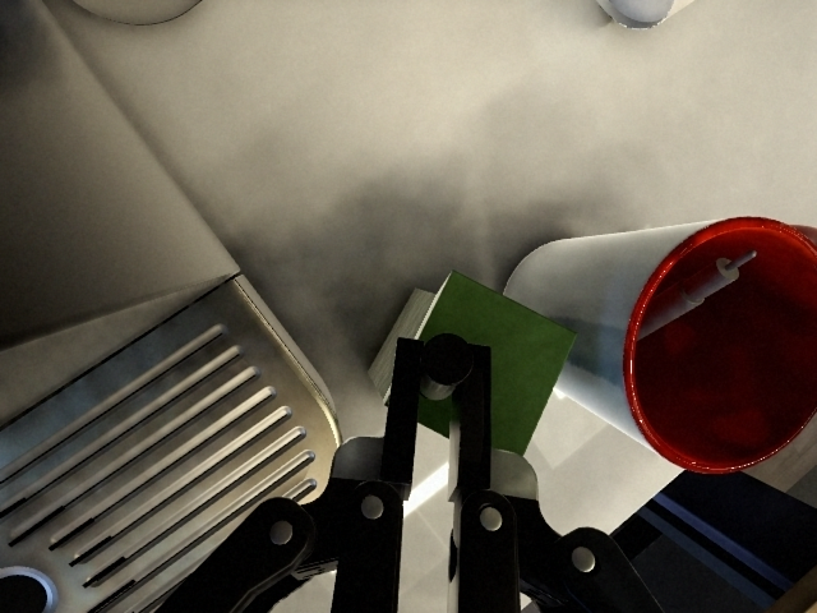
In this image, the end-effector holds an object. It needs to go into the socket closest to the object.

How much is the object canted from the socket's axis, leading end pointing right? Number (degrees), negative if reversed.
3

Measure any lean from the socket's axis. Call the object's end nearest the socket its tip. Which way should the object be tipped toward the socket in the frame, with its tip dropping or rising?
rising

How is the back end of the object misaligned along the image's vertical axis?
Tilted up
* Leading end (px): (436, 380)
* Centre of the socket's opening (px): (435, 379)
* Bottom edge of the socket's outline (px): (435, 400)
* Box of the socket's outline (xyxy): [414, 358, 456, 400]
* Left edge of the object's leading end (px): (416, 380)
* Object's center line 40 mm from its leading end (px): (446, 360)
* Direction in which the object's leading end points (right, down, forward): [-0.01, 0.27, 0.96]
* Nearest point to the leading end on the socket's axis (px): (435, 379)
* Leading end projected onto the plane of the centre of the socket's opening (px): (435, 380)
